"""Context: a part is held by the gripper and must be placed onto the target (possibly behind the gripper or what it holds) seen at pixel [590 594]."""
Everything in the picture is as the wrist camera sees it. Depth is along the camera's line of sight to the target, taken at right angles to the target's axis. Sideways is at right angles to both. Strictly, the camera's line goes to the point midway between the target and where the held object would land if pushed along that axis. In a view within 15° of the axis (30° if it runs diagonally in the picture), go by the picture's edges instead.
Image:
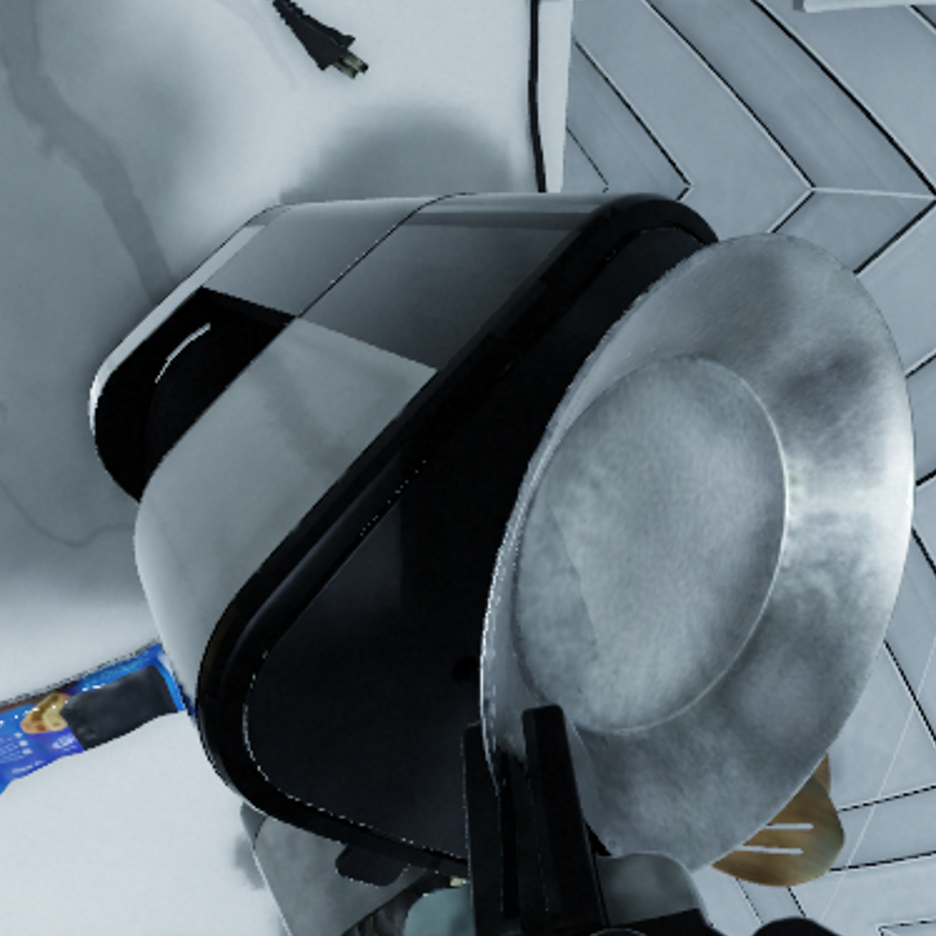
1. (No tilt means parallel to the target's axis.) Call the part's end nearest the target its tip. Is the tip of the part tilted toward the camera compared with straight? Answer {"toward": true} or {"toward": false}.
{"toward": false}
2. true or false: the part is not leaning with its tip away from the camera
false
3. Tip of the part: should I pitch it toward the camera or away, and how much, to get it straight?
Toward, 7.1°
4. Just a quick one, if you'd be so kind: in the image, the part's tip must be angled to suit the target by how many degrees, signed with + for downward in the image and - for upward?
-5.1°
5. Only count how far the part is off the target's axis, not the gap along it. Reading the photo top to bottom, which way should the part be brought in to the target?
Toward the bottom
